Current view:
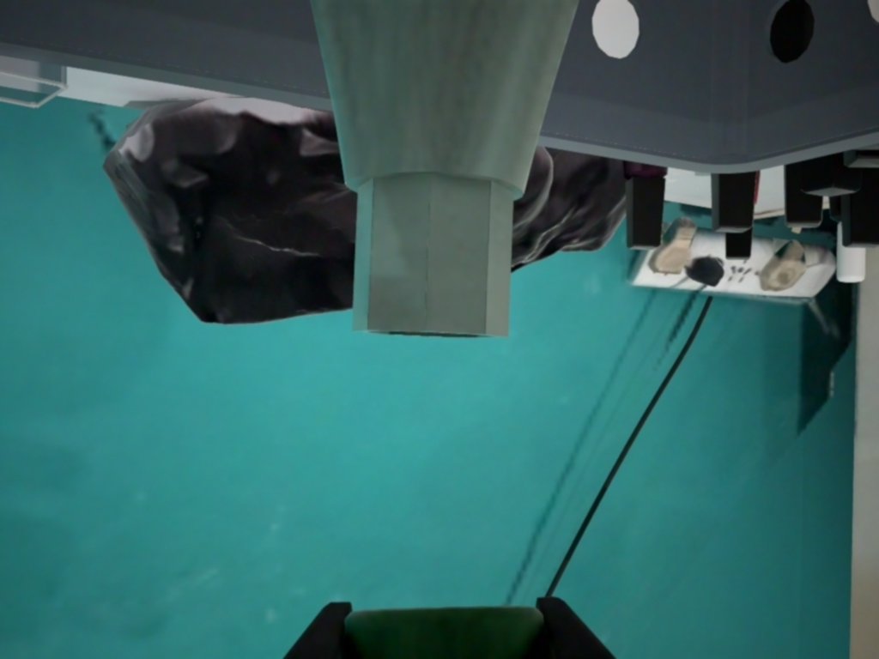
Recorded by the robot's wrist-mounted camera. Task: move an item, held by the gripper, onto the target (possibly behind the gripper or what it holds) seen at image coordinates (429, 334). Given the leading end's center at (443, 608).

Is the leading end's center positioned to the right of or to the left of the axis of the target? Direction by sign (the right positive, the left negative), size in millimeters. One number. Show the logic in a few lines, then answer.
Leading end at (443, 608), target at (429, 334)
Gap along the axis ≈ 31.2 mm
Pushed straight on, it lands at (453, 335)
Its miss has a component of 24.0 px to the right
Scale that way ≈ 8.64 px/mm
Offset = 24.0 / 8.64 = 2.8 mm
=> 2.8
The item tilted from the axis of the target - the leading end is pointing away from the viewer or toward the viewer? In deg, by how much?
away, 15°
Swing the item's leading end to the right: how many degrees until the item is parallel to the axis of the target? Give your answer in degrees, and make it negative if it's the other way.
3
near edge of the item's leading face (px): (443, 606)
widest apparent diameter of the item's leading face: 199 px
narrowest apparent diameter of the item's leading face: 3 px
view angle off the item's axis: 89°
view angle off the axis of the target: 88°
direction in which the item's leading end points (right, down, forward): [-0.02, -0.95, 0.30]
